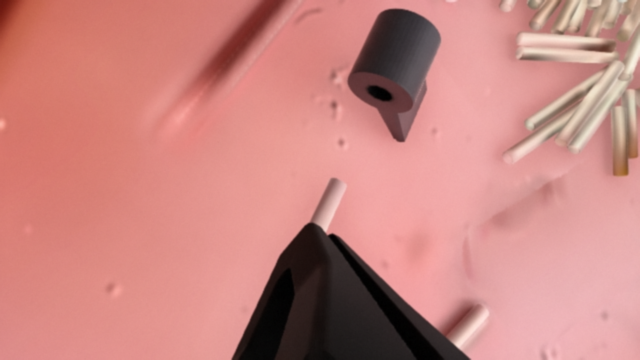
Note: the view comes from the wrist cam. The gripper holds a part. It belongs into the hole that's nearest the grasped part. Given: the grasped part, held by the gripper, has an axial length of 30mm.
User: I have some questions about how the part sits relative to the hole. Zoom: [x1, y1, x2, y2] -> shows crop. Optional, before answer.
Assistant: [240, 40, 490, 290]
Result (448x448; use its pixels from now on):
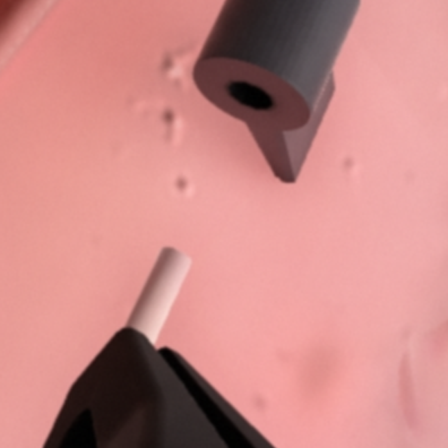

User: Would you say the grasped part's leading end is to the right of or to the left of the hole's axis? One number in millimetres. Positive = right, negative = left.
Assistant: -0.2
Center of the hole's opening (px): (250, 95)
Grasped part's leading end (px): (177, 252)
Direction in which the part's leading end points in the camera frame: [0.42, -0.89, 0.18]
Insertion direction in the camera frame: [0.41, -0.88, 0.25]

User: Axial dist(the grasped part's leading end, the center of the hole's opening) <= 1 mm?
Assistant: No
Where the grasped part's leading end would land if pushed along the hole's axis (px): (249, 95)
